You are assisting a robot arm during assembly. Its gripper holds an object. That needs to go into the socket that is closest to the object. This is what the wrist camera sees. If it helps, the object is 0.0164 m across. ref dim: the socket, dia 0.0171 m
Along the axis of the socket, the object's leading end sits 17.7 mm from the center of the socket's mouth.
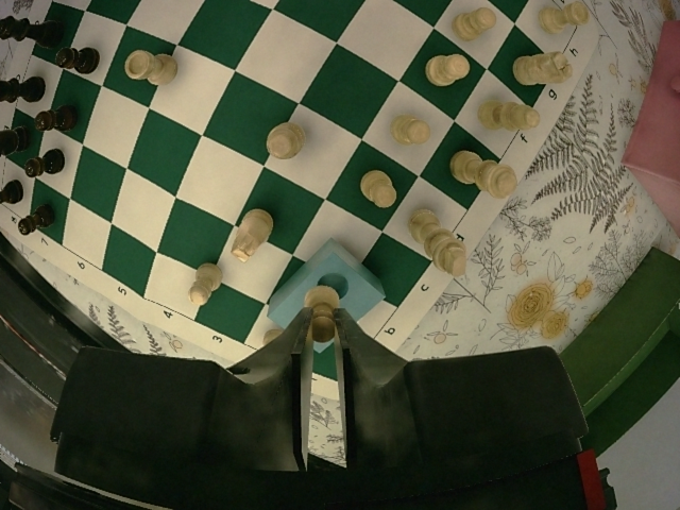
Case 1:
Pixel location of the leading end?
(321, 300)

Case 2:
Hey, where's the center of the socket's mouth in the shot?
(332, 287)

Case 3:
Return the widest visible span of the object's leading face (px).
35 px

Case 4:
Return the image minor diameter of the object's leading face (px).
29 px

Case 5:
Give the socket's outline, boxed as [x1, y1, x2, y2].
[316, 272, 348, 301]

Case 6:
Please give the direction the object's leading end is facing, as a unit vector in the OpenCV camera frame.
[-0.06, -0.40, 0.92]

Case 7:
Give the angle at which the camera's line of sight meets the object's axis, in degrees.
31 degrees

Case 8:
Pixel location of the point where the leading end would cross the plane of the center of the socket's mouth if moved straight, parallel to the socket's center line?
(321, 282)

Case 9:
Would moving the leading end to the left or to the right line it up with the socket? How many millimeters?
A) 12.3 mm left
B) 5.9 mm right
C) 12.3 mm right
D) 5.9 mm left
B

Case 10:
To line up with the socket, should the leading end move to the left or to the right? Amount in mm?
Right, 5.9 mm

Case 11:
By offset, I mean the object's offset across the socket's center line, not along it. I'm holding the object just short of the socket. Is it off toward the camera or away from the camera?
It's off toward the camera.

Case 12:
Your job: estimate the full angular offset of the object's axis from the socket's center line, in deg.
1 degree
